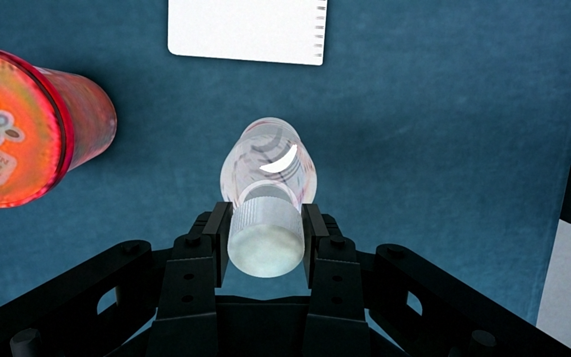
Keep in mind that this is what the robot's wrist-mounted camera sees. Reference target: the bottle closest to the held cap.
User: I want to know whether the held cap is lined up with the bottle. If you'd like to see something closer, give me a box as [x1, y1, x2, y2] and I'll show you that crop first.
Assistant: [190, 150, 340, 300]
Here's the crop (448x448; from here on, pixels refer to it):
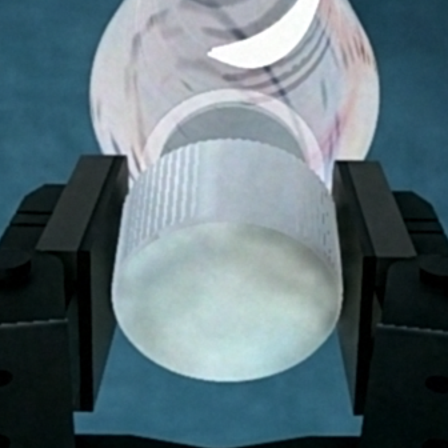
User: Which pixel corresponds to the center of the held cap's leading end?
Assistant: (230, 223)
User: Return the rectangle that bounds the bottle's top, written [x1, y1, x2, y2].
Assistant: [139, 90, 324, 263]
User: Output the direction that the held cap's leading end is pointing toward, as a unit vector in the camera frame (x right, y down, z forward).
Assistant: [-0.03, -0.55, 0.83]
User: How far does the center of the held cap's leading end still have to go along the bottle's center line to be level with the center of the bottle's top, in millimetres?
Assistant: 20 mm
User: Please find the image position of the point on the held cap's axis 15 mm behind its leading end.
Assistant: (228, 293)
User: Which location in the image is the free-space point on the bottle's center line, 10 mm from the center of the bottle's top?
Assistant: (231, 200)
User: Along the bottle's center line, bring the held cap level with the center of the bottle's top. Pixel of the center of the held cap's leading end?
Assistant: (231, 178)
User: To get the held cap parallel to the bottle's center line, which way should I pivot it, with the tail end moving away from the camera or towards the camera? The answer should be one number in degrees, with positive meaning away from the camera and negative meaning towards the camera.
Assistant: -19
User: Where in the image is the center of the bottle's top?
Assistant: (232, 179)
